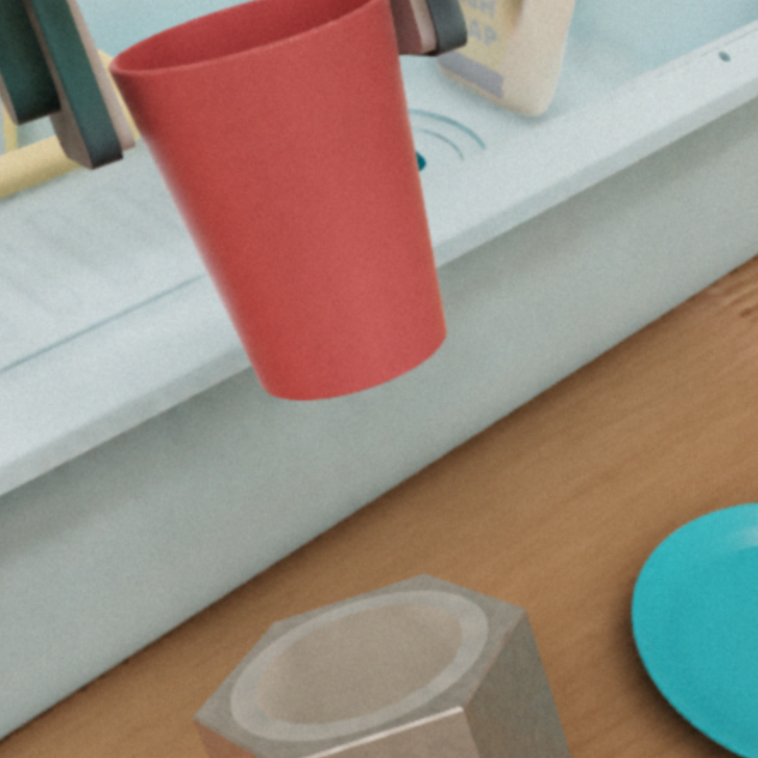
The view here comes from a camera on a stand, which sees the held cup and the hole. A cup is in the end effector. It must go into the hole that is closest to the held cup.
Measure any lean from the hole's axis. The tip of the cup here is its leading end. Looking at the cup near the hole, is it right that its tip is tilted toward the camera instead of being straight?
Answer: No
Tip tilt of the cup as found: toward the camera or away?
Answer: As found, the tip is tilted 5° away from the camera.
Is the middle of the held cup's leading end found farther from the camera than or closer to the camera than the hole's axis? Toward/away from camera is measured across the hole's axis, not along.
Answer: Closer
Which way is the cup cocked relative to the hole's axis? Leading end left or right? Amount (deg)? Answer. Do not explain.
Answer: 0°
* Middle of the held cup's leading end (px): x=353, y=355
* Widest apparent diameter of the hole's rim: 218 px
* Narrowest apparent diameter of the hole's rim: 99 px
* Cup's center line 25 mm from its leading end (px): x=306, y=208
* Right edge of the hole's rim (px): x=461, y=624
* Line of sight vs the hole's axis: 63°
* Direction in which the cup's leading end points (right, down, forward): [0.23, 0.85, 0.47]
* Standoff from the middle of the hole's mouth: 54 mm
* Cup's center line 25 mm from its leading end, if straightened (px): x=304, y=206
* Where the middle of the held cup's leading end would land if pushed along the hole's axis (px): x=448, y=639
